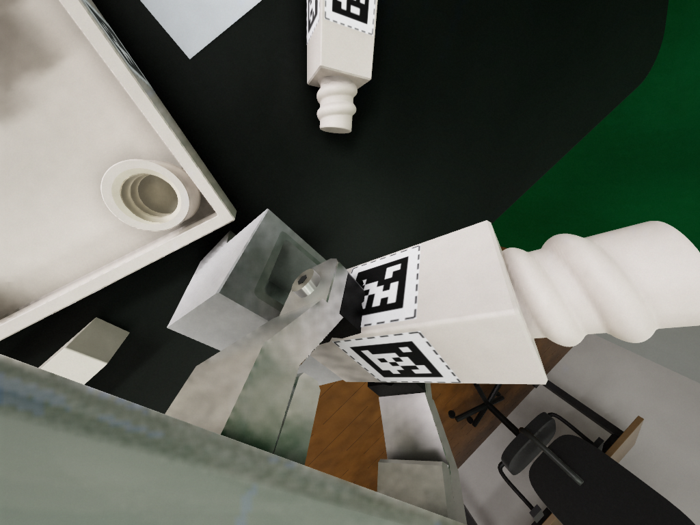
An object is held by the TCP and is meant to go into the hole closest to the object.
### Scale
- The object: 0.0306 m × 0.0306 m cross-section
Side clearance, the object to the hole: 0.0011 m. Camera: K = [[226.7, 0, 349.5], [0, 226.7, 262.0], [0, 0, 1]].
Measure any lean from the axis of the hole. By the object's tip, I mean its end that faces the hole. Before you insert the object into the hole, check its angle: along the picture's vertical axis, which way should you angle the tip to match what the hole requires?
Down

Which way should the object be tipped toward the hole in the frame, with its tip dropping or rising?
dropping

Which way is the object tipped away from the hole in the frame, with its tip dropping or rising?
rising

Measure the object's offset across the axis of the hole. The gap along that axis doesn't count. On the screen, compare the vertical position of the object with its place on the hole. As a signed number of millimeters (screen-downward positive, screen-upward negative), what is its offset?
+22.9 mm

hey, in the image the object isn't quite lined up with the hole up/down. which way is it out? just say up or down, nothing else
down

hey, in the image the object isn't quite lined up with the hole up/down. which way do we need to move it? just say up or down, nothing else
up

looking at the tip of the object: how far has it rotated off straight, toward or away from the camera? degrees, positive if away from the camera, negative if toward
+7°

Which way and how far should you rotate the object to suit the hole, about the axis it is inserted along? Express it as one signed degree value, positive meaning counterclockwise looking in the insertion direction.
+6°

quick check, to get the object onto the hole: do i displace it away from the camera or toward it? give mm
away from the camera, 7.1 mm

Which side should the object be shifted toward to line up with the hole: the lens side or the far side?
the far side
